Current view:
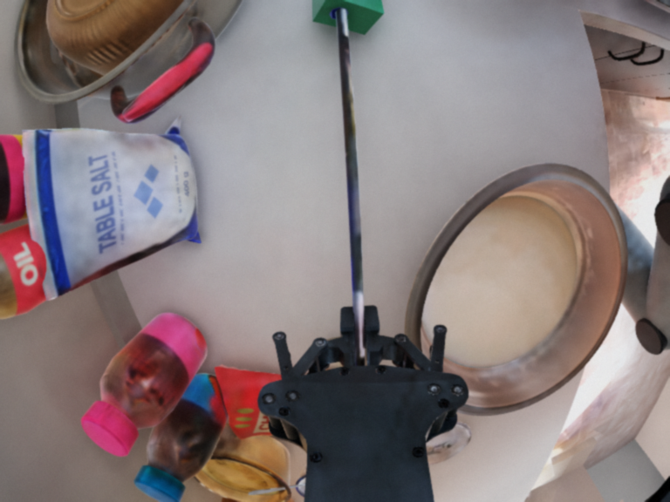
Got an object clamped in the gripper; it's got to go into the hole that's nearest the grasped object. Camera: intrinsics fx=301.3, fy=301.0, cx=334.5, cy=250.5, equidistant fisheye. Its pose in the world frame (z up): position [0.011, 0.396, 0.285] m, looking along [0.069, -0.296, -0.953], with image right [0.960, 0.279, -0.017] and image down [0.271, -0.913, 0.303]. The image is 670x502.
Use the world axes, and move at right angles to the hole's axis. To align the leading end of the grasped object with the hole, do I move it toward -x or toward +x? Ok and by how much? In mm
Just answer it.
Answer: 1 mm -x
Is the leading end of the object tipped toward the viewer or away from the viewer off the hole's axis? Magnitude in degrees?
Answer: 1.0° toward
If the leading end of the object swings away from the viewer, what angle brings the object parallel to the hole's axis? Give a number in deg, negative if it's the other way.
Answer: 1.0
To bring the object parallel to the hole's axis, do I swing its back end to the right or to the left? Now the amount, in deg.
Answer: 0.7° right
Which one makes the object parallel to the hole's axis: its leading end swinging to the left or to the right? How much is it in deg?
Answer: 0.7° left
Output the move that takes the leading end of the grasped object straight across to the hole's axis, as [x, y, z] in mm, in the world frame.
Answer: [-1.0, -1.7, -3.6]
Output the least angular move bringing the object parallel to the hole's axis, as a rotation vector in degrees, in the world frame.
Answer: [-1, 0, 1]
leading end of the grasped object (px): [340, 11]
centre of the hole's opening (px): [338, 13]
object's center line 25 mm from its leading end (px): [342, 34]
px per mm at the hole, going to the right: 1.4
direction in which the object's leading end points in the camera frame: [-0.04, -1.00, 0.00]
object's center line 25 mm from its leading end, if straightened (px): [343, 33]
